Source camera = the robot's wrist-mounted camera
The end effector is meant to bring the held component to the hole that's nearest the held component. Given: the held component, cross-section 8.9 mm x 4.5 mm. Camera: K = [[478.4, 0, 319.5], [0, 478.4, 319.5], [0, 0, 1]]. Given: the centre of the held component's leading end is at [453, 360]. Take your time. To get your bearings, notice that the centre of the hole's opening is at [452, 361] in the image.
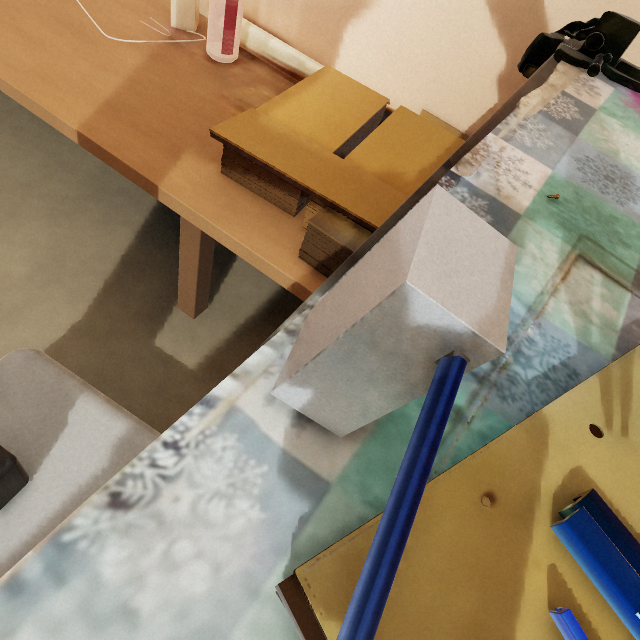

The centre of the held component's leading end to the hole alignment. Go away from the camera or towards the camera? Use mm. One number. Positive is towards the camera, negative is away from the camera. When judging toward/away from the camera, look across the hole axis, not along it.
-4
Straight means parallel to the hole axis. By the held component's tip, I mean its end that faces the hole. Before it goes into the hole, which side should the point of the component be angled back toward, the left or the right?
It should be angled back toward the left.
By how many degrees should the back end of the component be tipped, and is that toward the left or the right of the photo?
7°, toward the right.
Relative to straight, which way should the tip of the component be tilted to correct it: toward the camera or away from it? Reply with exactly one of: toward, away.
away
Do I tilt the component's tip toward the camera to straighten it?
No.
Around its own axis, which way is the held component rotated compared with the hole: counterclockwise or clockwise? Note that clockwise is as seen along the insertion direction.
Clockwise
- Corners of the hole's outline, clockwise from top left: [433, 362], [456, 348], [472, 360], [449, 372]
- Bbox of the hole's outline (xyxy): [433, 348, 472, 372]
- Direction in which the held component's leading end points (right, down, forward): [0.42, -0.79, 0.44]
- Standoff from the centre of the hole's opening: 3 mm
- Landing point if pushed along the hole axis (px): [455, 353]
